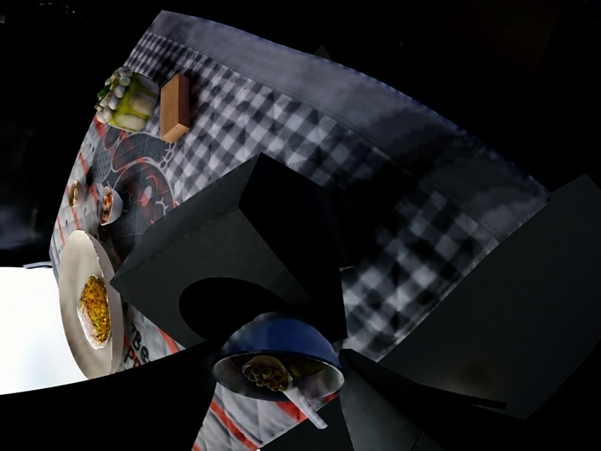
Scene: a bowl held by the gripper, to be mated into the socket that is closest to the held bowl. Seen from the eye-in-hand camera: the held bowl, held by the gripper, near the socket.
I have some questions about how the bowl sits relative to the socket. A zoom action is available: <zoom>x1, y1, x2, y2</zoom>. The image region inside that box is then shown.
<zoom>70, 111, 410, 451</zoom>
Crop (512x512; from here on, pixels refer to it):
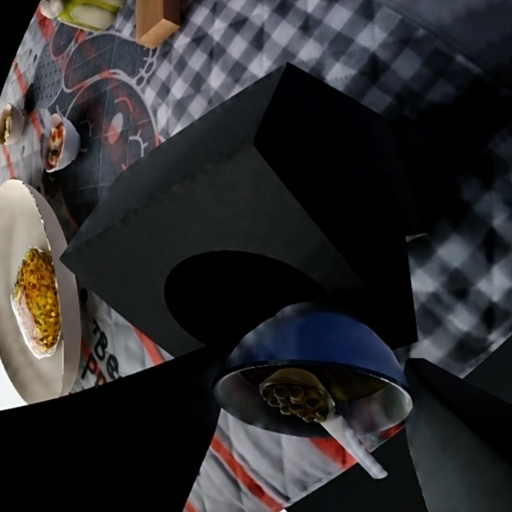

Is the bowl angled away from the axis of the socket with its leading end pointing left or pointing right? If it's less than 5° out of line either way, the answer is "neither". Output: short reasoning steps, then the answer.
Leading end at [317, 327]
20 mm back along its center line: [312, 407]
If it were straight, that would be at [311, 405]
The difference has a component of 1.4 px right
At about 4.98 px/mm, that's 1.4 / 4.98 = 0.3 mm
Its back end leans asin(0.3 / 20) = 1° that way, so its leading end points left
Answer: neither

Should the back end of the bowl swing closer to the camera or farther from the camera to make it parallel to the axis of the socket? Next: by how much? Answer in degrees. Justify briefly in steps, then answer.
Leading end at [317, 327]
20 mm back along its center line: [312, 407]
If it were straight, that would be at [311, 405]
The difference has a component of 2.4 px farther from the camera
At about 2.07 px/mm, that's 2.4 / 2.07 = 1.2 mm
Its back end leans asin(1.2 / 20) = 3° that way, so its leading end points closer to the camera
Answer: Closer, 3°
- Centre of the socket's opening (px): [248, 314]
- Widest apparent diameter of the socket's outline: 177 px
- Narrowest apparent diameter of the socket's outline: 104 px
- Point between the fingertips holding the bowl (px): [322, 368]
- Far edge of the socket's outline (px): [246, 359]
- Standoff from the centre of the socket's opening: 1.7 mm
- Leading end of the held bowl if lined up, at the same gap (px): [247, 320]
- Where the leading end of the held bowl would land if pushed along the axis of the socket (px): [318, 321]
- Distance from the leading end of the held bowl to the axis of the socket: 16.3 mm
